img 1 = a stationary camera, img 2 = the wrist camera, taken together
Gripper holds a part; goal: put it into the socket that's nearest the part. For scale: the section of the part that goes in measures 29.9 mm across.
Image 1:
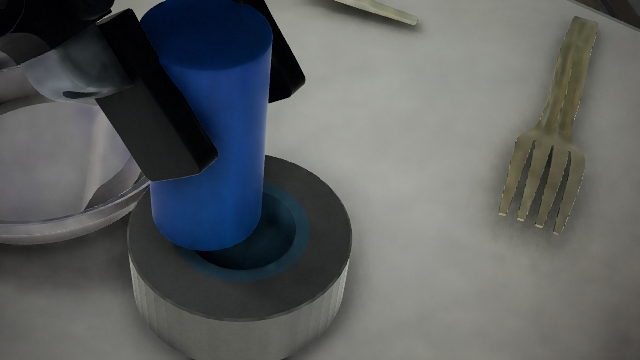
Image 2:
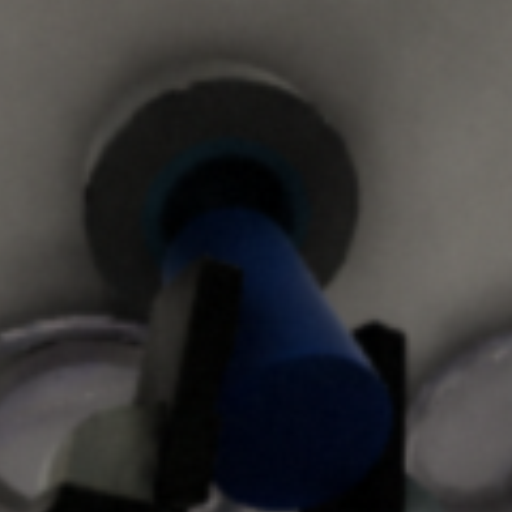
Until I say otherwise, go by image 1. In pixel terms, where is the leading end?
(207, 209)
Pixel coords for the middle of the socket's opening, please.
(241, 227)
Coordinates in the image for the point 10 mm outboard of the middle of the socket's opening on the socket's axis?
(242, 202)
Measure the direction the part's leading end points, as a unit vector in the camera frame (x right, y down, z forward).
[-0.11, 0.70, 0.71]
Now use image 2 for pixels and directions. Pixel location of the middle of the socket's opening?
(228, 221)
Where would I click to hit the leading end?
(229, 269)
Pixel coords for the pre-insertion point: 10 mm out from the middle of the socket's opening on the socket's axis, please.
(236, 239)
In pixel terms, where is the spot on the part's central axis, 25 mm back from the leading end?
(252, 323)
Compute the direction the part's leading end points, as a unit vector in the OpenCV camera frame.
[-0.25, -0.43, 0.87]
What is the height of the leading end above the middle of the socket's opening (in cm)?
0.44 cm
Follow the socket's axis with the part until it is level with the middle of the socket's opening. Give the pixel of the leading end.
(226, 260)
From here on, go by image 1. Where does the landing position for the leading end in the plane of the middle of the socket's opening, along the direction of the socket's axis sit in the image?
(207, 220)
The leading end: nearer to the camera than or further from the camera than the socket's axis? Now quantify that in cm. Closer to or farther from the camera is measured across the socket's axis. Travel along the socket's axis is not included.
further, 0.25 cm
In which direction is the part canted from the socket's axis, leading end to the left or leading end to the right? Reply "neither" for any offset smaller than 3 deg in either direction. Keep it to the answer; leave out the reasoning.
neither
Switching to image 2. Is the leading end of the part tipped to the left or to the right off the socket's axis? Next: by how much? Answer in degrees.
left, 1 deg
